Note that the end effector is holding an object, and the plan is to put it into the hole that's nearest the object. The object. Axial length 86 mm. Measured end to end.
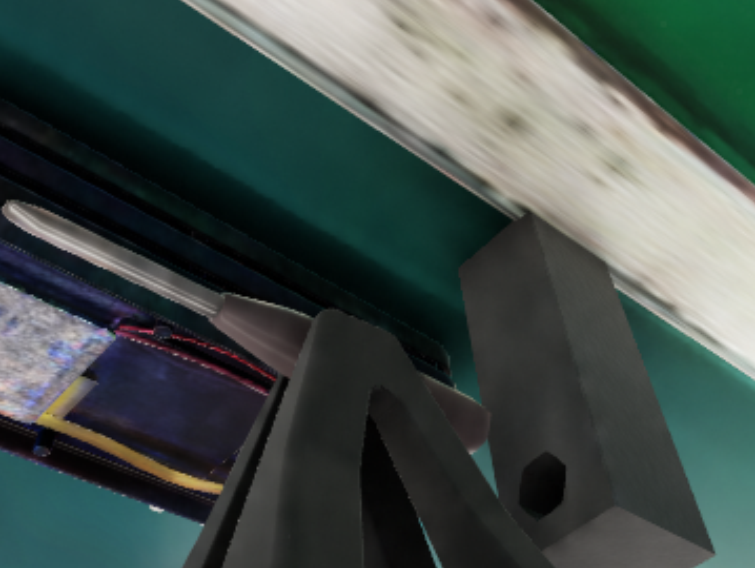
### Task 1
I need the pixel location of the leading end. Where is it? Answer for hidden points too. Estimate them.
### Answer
(477, 431)
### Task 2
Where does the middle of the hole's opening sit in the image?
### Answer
(542, 485)
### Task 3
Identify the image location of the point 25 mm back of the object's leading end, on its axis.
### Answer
(365, 378)
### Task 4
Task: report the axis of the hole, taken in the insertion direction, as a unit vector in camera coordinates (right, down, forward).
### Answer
[0.75, 0.50, 0.43]
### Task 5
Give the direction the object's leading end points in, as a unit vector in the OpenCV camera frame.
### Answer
[0.76, 0.49, 0.43]
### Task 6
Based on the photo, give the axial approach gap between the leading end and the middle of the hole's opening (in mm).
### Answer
12
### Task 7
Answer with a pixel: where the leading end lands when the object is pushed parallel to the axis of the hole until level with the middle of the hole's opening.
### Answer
(526, 456)
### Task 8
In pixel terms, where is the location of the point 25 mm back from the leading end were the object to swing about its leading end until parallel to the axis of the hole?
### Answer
(367, 376)
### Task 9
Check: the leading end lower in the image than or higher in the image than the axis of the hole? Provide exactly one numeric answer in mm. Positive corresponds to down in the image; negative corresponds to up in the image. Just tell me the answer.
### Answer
-3
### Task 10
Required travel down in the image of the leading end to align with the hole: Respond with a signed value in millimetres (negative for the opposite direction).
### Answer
3
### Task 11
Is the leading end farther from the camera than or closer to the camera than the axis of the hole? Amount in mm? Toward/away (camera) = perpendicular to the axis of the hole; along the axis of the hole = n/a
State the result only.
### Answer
6 mm farther
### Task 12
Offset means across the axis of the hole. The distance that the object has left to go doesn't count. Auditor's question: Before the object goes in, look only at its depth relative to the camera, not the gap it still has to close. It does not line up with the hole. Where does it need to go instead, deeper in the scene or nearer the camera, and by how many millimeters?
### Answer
Nearer the camera, 6 mm
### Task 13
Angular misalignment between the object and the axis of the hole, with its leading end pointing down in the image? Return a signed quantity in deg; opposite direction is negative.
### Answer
-1
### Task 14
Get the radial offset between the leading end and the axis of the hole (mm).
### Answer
7
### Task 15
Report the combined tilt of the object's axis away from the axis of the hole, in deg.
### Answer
1
